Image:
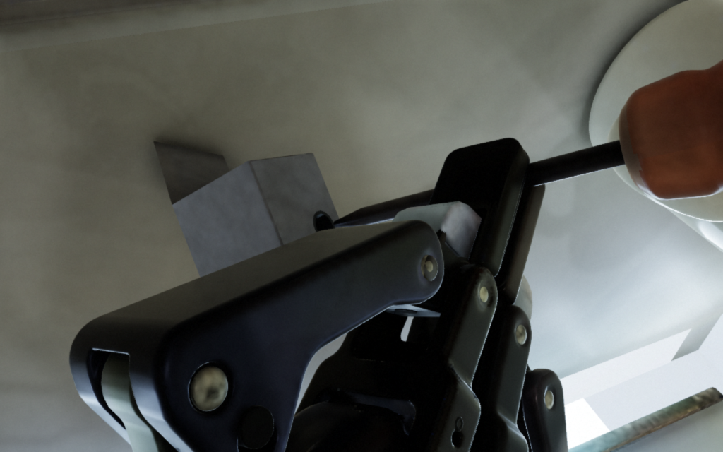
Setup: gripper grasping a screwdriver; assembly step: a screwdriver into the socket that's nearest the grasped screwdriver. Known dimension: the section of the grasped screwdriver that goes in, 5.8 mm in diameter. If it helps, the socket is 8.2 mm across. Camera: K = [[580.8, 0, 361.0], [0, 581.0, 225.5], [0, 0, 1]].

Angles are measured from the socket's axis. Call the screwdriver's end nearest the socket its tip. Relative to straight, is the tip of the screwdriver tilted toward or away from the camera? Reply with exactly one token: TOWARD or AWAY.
AWAY

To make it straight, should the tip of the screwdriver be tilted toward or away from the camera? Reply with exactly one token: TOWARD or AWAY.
TOWARD

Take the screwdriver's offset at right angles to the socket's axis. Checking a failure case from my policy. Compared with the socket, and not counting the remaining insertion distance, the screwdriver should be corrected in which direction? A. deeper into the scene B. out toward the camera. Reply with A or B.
B

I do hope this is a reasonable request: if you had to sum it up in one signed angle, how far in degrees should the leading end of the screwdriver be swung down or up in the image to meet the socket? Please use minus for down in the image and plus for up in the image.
-7°
